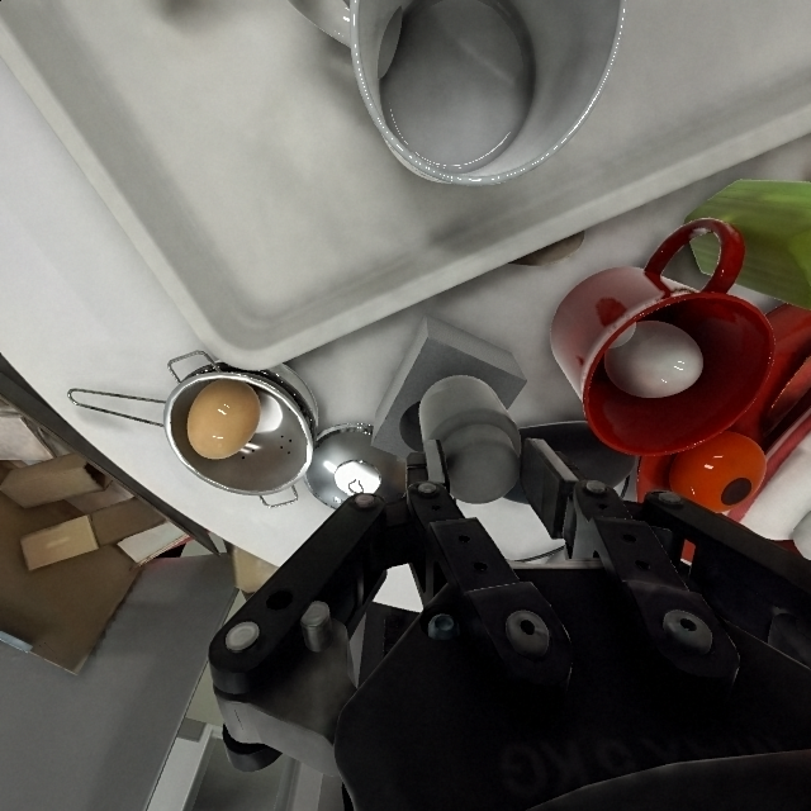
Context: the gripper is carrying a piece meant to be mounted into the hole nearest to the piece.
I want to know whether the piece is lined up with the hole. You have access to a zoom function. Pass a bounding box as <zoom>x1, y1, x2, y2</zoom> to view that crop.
<zoom>330, 240, 610, 520</zoom>
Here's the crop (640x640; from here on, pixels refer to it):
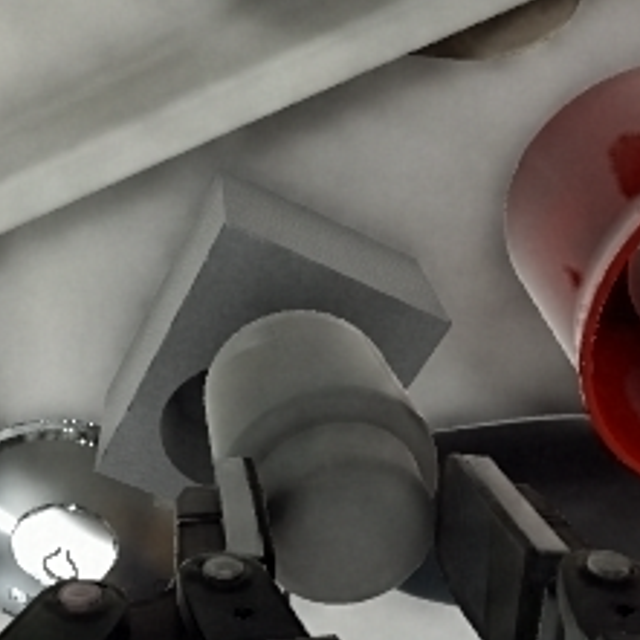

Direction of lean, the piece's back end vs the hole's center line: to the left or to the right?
Right

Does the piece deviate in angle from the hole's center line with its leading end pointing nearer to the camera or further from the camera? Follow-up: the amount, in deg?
Further, 10°

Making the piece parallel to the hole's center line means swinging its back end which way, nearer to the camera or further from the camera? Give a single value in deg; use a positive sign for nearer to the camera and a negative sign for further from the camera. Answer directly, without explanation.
-10

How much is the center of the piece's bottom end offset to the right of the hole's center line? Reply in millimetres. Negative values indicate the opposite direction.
+14.9

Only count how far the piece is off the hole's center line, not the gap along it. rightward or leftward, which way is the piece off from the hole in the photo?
rightward

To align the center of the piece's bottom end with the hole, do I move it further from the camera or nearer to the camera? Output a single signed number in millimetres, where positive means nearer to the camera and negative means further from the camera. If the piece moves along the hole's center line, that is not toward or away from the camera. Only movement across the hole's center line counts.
-22.8
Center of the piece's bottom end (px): (294, 389)
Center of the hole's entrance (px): (241, 429)
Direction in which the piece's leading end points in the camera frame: [-0.01, -0.33, 0.94]
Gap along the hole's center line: 20.8 mm
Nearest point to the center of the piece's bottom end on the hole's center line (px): (245, 472)
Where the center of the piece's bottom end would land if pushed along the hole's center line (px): (286, 349)
